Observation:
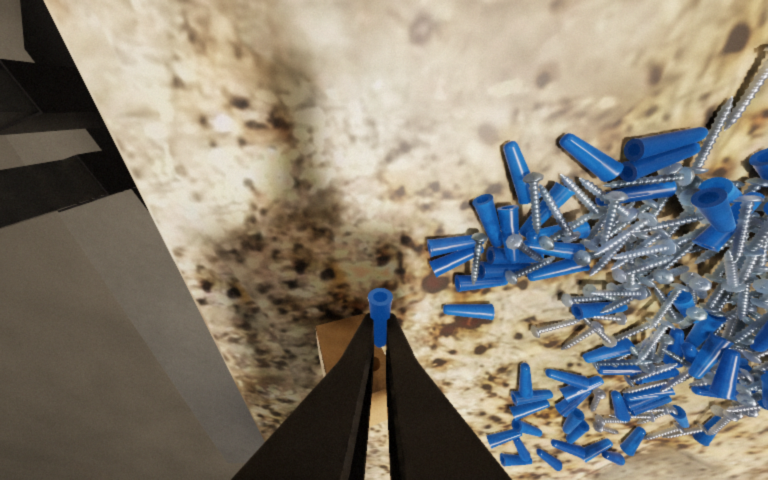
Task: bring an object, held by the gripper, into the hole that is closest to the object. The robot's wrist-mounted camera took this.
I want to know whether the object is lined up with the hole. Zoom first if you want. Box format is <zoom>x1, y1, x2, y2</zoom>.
<zoom>280, 270, 470, 460</zoom>
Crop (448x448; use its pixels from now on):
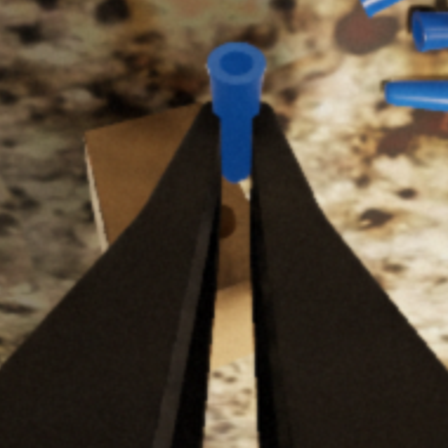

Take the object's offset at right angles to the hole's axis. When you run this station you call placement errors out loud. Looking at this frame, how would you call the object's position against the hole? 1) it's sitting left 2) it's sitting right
2

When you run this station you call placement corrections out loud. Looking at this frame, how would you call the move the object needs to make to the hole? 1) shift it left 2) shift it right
1
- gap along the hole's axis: 22.3 mm
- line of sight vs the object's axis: 36 degrees

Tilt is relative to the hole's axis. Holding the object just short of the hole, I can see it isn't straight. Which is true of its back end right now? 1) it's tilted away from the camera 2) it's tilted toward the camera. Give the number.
2

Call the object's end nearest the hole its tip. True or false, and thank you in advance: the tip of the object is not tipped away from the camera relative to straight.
False
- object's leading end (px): (235, 173)
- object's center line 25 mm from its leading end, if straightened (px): (239, 66)
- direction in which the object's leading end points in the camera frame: [-0.01, 0.84, 0.54]
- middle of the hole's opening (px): (216, 221)
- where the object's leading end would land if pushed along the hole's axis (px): (233, 251)

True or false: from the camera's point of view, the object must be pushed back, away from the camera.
True

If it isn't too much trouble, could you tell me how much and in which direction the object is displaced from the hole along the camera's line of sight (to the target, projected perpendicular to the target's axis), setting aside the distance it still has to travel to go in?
6.8 mm toward the camera
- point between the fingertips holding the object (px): (236, 127)
